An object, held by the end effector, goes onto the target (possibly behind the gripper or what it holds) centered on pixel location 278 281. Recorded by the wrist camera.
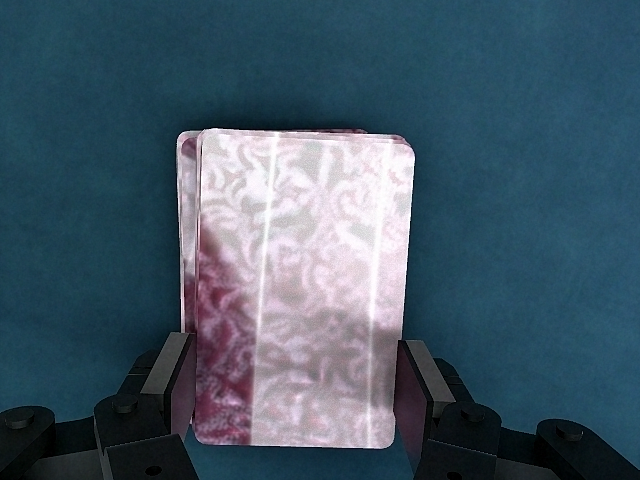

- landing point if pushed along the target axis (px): [292, 279]
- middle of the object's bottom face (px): [298, 288]
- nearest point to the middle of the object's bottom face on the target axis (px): [283, 291]
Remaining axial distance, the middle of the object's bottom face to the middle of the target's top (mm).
Unclear when looking along the axis: probably 6 to 25 mm. A look from the side would settle it.
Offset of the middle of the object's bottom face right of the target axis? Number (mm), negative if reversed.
4
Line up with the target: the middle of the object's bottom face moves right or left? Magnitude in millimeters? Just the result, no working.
left, 4 mm
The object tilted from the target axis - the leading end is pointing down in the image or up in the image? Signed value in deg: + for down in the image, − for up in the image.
0.4
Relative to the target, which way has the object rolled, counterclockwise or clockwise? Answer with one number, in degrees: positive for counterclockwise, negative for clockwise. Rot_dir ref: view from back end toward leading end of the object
-1.0
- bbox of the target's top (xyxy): [175, 129, 376, 428]
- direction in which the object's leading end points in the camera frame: [-0.05, -0.14, 0.99]
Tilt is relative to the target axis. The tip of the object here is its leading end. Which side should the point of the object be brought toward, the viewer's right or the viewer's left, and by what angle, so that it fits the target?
The viewer's left, 6.8°
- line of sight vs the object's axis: 12.6 degrees
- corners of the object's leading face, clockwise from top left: [195, 128], [407, 135], [392, 434], [194, 434]
